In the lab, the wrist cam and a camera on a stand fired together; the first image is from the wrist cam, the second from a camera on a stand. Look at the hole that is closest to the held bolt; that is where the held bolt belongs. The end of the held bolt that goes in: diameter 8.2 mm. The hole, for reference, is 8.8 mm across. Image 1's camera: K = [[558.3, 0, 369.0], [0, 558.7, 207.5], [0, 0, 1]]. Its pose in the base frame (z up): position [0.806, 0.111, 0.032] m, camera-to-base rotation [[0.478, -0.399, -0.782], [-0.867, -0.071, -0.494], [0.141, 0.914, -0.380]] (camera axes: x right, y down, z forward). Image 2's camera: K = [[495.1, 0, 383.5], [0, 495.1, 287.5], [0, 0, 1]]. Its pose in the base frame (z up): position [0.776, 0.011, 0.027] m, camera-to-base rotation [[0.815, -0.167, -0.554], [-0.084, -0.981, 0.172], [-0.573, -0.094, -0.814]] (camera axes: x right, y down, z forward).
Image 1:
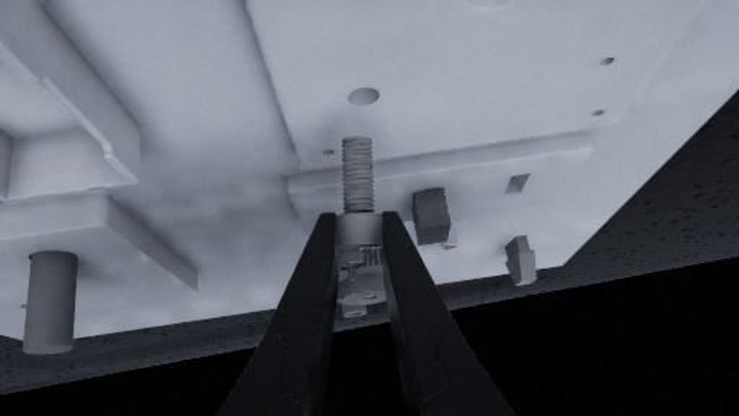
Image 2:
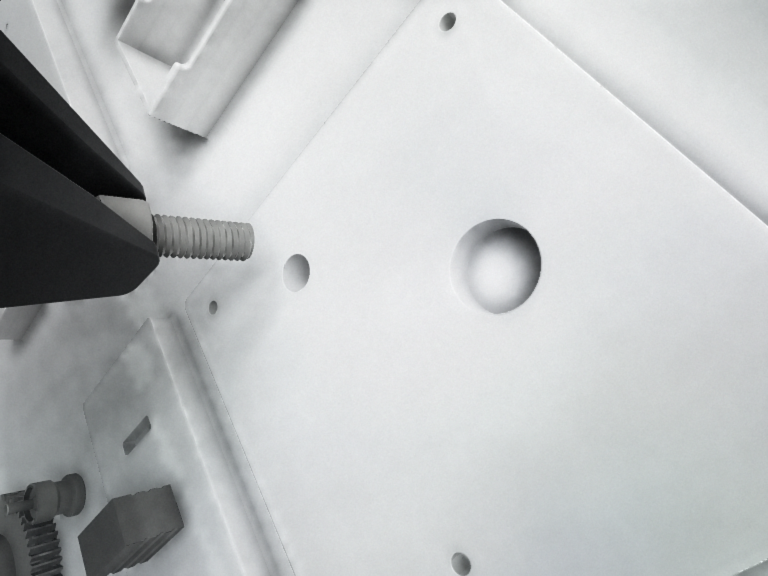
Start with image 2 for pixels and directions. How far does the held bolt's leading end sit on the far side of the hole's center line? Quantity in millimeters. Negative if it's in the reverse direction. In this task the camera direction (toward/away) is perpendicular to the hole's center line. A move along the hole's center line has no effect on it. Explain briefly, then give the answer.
Image 2: leading end at [246, 242], hole at [295, 272]
Image 1: leading end at [357, 139], hole at [363, 97]
Let g be the gap along the axis, d the offset away from image 2's camera, and s the offset downward in image 2
s ≈ -4.8 mm
In image 2 it looks 11.1 mm out along the axis: 0.72 g + 0.7 d + 0.02 s = 11.1
In image 1 it looks -3.5 mm across the axis (right is positive): -0.79 d + 0.61 s = -3.5
Solving: g = 14.8 mm, d = 0.7 mm
Answer: +0.7

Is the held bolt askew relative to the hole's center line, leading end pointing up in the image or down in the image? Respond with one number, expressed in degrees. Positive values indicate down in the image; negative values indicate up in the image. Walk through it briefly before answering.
Leading end at [246, 242]
20 mm back along its center line: [145, 234]
If it were straight, that would be at [158, 223]
The difference has a component of 13.3 px down in the image
At about 5.42 px/mm, that's 13.3 / 5.42 = 2.5 mm
Its tail end leans asin(2.5 / 20) = 7° that way, so its leading end points up in the image
Answer: -7

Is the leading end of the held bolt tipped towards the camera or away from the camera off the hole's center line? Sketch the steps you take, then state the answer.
If it were straight, the held bolt would be seen about 52° from end-on
It's seen about 67° from end-on
Its tail end leans 67 - 52 = 15° away from the camera, so its leading end points towards the camera
Answer: towards

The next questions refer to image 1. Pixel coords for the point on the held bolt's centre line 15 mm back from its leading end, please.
[358, 195]

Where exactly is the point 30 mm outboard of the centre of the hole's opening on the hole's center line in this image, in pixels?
[379, 194]

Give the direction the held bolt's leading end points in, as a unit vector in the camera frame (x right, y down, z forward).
[-0.03, -0.99, 0.13]

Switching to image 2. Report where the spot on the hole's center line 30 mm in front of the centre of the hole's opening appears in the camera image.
[180, 253]

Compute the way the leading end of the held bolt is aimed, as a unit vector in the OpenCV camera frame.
[0.78, 0.01, 0.63]

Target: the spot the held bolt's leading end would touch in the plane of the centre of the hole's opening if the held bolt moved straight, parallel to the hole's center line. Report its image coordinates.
[296, 252]

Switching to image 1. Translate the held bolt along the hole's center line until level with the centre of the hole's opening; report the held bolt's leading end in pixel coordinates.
[349, 93]

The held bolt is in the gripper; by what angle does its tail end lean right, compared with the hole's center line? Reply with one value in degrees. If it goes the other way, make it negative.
-7

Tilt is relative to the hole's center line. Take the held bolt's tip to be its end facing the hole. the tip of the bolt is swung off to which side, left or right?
right
